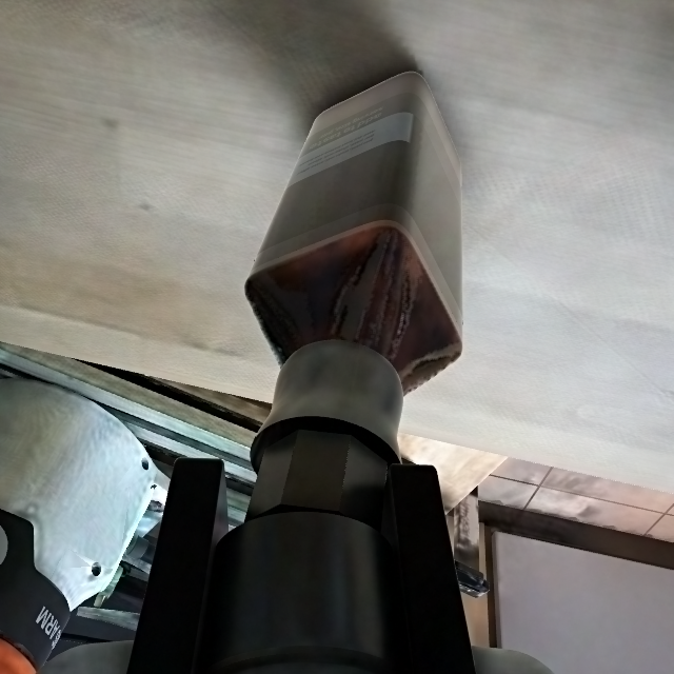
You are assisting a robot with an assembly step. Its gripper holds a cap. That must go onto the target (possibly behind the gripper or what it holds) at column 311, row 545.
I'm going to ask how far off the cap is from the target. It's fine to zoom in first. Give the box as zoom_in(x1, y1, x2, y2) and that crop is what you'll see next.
zoom_in(180, 394, 460, 674)
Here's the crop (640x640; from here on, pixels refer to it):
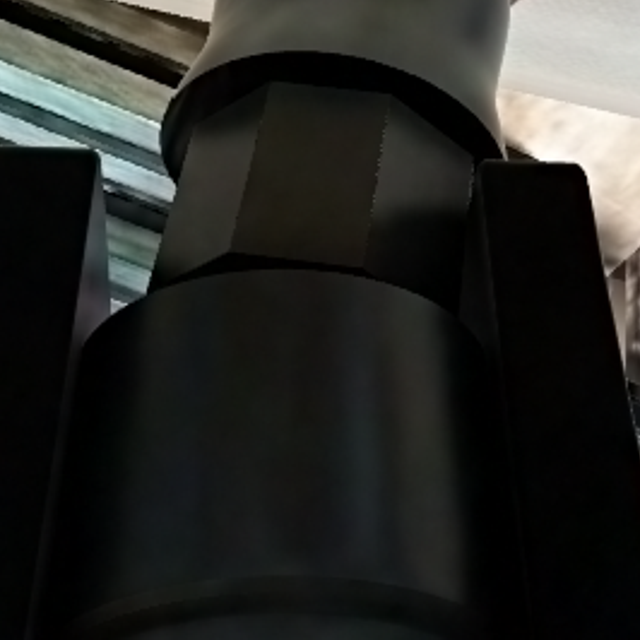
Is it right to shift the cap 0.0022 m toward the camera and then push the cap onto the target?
Not yet. That move goes the wrong way. Tilt the cap's back end 9.6 degrees left, pivoting on its leading end. Shift the cap 0.0022 m away from the camera. Then slide it straight on.
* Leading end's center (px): (284, 385)
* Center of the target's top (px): (299, 346)
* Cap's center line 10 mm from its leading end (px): (281, 543)
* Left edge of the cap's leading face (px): (74, 374)
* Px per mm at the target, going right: 14.8
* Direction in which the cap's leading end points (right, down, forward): [-0.02, -0.66, 0.75]
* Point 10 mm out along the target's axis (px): (270, 491)
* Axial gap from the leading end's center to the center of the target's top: 0.0041 m
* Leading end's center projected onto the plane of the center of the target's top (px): (296, 328)
